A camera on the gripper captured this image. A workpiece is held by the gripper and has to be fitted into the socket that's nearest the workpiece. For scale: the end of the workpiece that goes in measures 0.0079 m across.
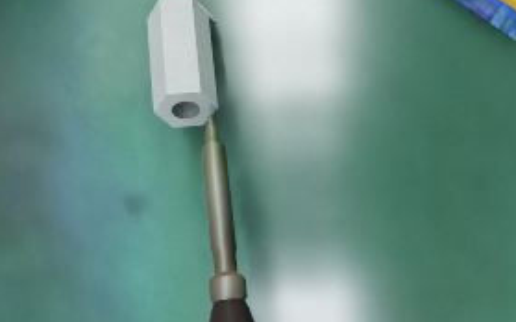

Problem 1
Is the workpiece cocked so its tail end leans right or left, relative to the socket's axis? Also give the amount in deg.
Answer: 0°
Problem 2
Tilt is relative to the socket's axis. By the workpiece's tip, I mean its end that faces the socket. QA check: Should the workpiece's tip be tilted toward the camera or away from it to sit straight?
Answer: The tip should be tilted 5° away from the camera.
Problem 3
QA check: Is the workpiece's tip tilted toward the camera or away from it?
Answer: The tip is tilted 5° toward the camera.
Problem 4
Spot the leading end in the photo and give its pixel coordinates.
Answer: (209, 115)
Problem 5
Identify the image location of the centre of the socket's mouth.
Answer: (185, 110)
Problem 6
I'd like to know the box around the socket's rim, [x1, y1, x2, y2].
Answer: [171, 101, 200, 119]
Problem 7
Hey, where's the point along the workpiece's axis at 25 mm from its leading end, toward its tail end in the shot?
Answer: (217, 186)
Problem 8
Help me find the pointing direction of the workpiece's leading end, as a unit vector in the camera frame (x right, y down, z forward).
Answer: [-0.11, -0.98, 0.19]
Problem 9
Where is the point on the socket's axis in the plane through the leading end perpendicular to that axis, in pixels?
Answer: (186, 117)
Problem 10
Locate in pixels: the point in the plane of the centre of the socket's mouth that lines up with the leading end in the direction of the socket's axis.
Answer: (209, 108)
